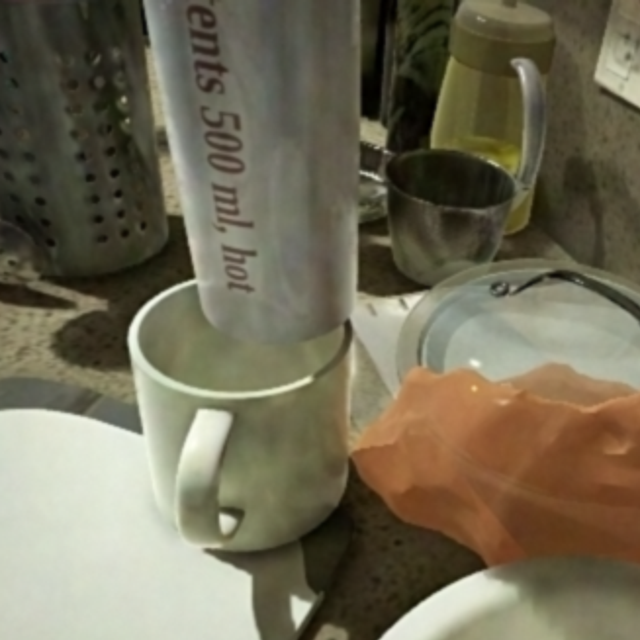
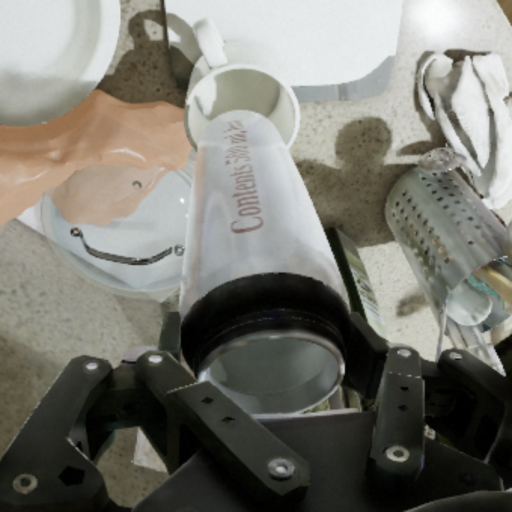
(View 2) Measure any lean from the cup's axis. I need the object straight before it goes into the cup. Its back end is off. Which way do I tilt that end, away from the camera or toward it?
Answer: Away from the camera.
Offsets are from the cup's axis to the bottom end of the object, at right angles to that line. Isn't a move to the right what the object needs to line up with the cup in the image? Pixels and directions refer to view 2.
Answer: Yes
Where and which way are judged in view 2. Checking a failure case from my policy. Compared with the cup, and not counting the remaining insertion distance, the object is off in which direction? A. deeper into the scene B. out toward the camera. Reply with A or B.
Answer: A
